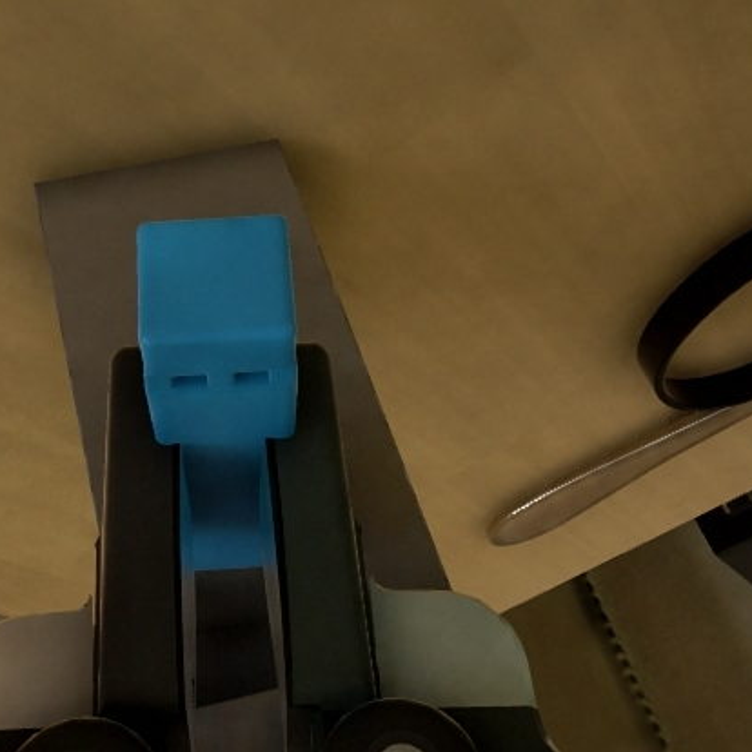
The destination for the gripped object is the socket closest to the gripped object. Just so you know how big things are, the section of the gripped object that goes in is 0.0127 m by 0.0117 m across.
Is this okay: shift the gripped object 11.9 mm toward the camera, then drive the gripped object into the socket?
Not yet. Swing the gripped object's tail end 9° away from the camera, pivoting on its leading end. Twist it 10° counterclockwise, as seen from its tail end. Then make that move, and slide it straight in.

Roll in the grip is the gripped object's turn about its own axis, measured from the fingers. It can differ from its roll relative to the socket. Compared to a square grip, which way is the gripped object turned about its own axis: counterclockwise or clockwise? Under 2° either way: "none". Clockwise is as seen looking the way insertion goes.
none
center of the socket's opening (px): [238, 629]
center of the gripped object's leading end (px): [232, 526]
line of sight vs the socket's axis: 22°
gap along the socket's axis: 3.3 mm
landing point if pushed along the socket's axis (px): [233, 538]
